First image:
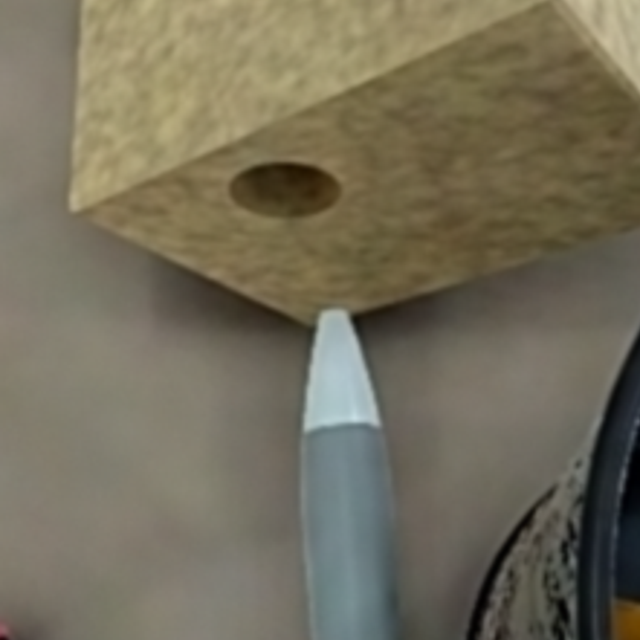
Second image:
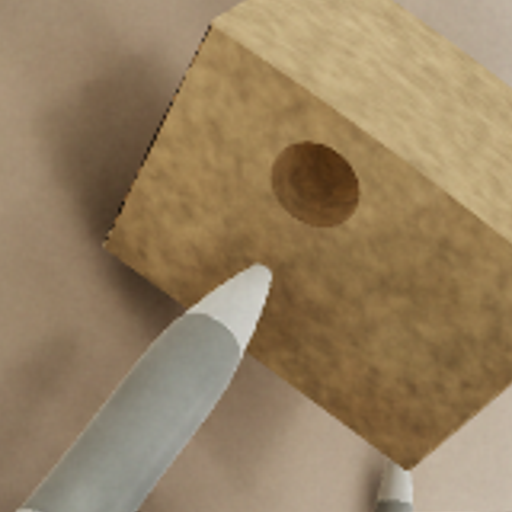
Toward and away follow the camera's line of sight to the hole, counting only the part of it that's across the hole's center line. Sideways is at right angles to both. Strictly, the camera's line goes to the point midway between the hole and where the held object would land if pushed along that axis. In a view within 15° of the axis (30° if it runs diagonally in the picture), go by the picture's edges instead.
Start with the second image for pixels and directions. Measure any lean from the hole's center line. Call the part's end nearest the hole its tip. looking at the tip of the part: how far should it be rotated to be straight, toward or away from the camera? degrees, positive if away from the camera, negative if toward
+5°
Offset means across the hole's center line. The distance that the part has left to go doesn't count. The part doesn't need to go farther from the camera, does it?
No, it doesn't.
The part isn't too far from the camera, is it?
Yes, it is.
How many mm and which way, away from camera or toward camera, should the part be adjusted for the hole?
7.5 mm toward the camera.
